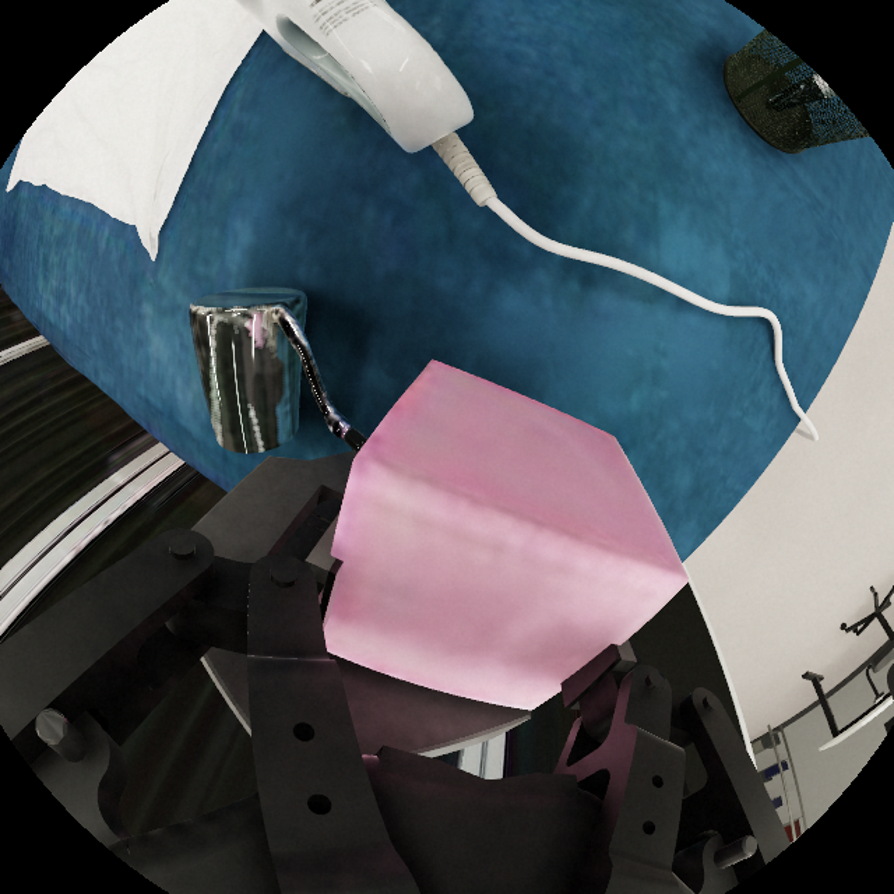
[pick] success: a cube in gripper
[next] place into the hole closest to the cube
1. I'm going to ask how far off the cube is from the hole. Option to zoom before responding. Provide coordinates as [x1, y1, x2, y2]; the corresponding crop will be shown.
[120, 290, 650, 820]
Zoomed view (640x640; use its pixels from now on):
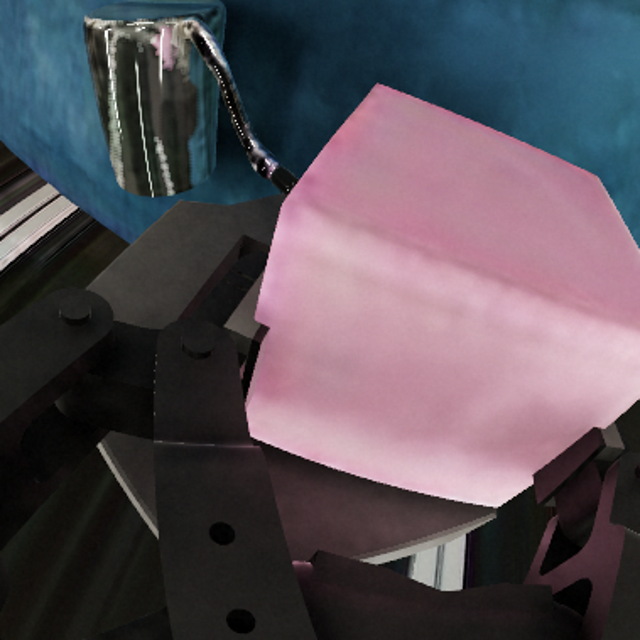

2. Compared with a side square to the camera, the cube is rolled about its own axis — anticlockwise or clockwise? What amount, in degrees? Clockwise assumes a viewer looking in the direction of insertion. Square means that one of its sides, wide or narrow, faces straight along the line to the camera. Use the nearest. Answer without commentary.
anticlockwise, 17°

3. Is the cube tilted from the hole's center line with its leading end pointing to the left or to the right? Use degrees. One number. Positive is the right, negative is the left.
0

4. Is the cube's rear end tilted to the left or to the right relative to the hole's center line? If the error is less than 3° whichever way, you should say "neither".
neither

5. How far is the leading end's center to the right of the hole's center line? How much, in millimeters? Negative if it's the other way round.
28

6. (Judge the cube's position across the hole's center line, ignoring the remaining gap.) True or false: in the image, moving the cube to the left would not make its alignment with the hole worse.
True

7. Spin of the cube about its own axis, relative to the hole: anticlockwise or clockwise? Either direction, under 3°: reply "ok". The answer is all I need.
ok

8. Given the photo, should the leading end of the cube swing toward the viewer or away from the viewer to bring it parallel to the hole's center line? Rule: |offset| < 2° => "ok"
ok
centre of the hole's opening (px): (302, 341)
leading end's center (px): (391, 377)
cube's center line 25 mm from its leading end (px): (425, 324)
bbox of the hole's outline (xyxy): [136, 234, 423, 482]
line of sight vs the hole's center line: 39°
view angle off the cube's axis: 40°
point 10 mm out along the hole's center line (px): (309, 320)
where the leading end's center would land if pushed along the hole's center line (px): (388, 382)
